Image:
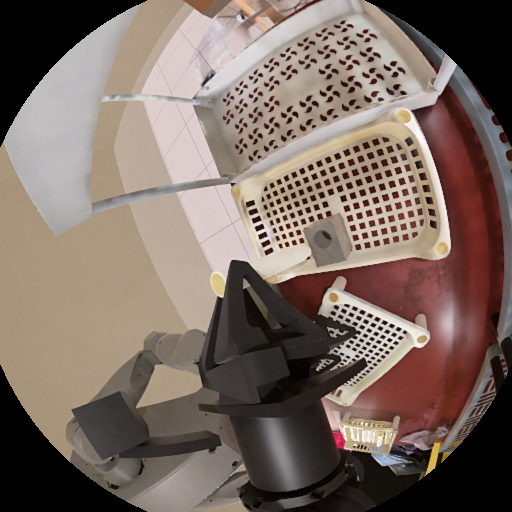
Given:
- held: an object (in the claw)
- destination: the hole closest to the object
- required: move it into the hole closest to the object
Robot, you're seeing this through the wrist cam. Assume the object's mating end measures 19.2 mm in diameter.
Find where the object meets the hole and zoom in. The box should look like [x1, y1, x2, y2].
[270, 200, 370, 300]
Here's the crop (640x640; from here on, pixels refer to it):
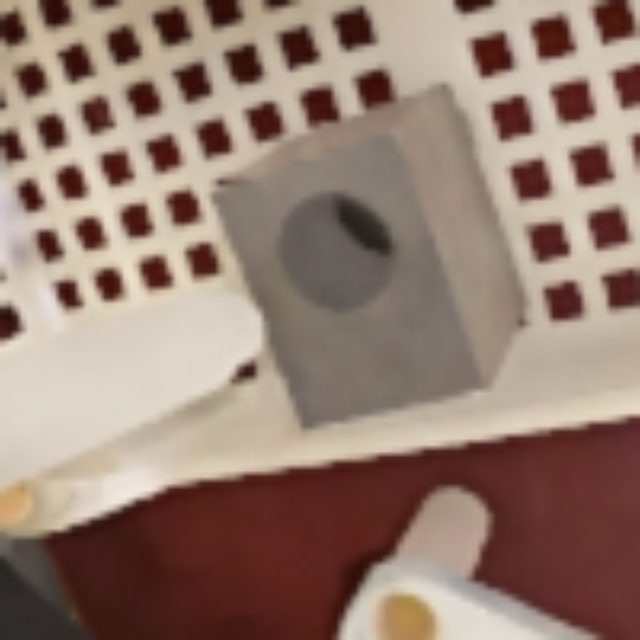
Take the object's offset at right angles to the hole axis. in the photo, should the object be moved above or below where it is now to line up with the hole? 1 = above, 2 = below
1
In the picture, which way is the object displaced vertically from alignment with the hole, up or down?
Down
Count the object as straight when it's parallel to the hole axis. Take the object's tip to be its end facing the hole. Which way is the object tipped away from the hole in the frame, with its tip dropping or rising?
dropping
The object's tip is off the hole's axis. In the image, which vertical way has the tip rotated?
Down
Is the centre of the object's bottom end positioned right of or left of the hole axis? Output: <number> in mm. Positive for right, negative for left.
-15
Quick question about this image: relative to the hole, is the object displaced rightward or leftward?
It's displaced leftward.
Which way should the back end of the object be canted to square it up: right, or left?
It should be canted right.
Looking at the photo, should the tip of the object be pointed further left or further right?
It should be pointed further left.
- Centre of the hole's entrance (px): [335, 253]
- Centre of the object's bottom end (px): [231, 328]
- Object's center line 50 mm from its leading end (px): [103, 378]
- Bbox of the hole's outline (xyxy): [277, 193, 394, 311]
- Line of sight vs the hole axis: 25.0°
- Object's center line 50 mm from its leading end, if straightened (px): [118, 431]
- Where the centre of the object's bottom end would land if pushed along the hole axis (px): [260, 301]
